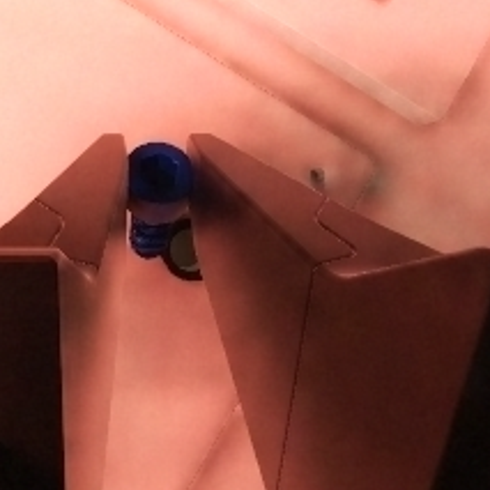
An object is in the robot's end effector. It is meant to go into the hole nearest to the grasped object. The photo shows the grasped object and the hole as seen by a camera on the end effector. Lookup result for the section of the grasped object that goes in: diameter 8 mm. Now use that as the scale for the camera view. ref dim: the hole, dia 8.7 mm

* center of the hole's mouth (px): (190, 249)
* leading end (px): (148, 240)
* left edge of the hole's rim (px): (169, 249)
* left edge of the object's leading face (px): (128, 240)
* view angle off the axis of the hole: 9°
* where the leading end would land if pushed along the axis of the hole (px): (146, 240)
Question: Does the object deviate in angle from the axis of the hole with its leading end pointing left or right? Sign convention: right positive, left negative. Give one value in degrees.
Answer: 0
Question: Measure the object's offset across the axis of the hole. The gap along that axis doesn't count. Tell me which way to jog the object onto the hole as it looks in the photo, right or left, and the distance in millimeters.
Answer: Right, 9.4 millimeters
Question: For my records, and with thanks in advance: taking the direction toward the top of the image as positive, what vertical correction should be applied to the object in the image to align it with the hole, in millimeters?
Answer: -2.0 mm
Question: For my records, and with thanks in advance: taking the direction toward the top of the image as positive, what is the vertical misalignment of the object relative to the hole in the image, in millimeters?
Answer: +2.0 mm
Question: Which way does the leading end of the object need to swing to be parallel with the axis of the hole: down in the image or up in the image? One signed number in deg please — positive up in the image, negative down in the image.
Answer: 26
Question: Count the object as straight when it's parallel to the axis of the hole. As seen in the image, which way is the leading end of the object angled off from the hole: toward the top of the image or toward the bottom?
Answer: bottom
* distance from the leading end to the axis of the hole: 9.6 mm
